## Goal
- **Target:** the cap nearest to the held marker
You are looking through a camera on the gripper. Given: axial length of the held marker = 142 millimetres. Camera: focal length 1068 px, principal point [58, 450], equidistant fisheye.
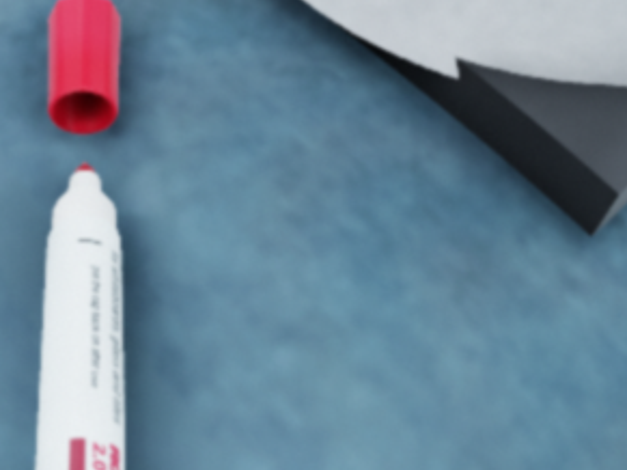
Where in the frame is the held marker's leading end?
[85, 165]
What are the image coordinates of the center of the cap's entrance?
[83, 112]
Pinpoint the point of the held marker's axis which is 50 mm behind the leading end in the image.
[82, 327]
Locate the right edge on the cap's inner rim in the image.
[113, 113]
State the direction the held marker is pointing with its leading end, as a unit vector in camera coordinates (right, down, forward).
[0.03, -0.78, 0.63]
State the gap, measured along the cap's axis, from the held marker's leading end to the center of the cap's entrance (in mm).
13.0 mm
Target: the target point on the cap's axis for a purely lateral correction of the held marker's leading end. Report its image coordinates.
[82, 156]
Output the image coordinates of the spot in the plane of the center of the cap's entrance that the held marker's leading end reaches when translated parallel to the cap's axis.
[85, 121]
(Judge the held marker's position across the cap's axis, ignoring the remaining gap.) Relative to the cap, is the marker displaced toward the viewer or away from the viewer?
Away from the viewer
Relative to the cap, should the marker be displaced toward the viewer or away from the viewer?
Toward the viewer
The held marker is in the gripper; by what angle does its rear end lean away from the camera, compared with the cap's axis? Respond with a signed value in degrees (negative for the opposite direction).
-14
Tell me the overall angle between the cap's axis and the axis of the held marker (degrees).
14 degrees
